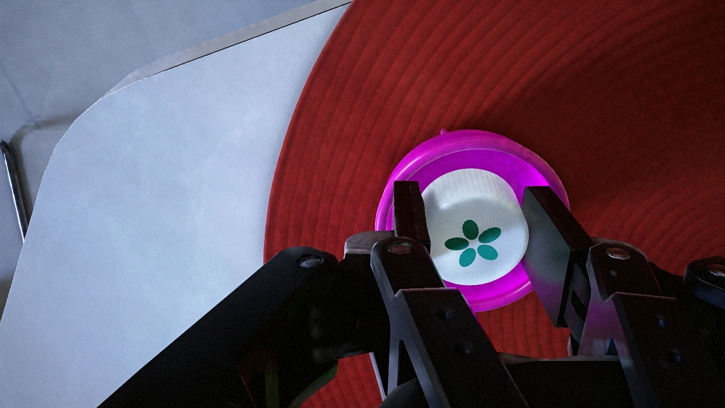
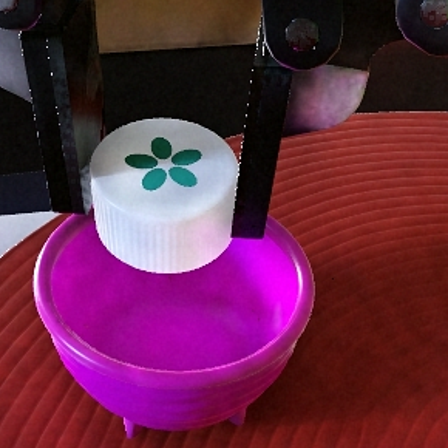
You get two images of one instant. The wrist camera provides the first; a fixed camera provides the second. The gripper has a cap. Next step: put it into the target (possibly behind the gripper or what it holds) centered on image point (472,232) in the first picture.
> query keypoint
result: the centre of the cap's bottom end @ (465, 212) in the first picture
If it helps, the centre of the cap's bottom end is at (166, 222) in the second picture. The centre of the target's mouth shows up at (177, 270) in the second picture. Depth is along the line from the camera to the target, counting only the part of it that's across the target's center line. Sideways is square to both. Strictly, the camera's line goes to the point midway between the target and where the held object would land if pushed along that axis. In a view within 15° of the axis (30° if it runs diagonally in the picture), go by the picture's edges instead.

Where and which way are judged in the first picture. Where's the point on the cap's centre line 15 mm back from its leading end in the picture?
(473, 241)
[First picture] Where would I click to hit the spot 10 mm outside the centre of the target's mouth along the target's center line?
(478, 248)
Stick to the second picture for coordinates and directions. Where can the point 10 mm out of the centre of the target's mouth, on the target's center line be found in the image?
(177, 234)
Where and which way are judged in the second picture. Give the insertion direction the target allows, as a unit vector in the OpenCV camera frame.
[-0.10, 0.62, 0.78]
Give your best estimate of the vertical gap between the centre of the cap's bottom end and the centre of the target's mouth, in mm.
4.9 mm
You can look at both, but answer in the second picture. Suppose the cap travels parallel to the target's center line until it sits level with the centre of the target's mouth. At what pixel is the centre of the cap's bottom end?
(166, 239)
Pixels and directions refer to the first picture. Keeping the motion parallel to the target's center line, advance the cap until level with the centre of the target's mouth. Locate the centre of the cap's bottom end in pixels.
(463, 205)
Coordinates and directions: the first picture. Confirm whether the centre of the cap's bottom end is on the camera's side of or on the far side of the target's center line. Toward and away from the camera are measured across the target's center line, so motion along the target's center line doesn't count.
camera's side
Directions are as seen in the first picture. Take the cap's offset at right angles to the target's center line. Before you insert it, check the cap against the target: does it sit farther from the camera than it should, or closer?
Closer
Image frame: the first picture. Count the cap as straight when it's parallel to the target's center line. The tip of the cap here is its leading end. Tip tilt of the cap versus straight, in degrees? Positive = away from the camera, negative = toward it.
-6°
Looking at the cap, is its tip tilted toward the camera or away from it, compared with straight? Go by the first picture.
toward
